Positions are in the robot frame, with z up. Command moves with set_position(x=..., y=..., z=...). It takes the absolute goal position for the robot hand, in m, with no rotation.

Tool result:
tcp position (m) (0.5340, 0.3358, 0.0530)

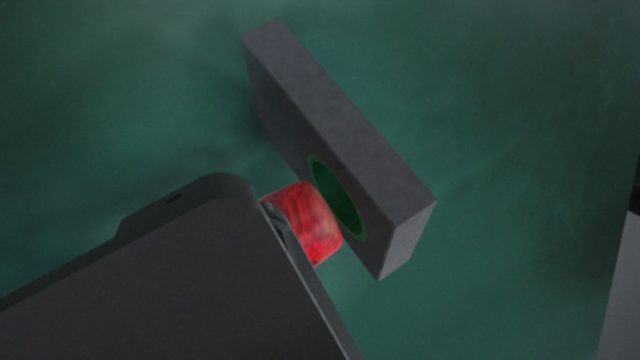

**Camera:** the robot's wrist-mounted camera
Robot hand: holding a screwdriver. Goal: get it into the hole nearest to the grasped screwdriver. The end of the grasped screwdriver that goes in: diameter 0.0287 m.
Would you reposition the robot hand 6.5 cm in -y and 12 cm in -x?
set_position(x=0.4140, y=0.2708, z=0.0530)
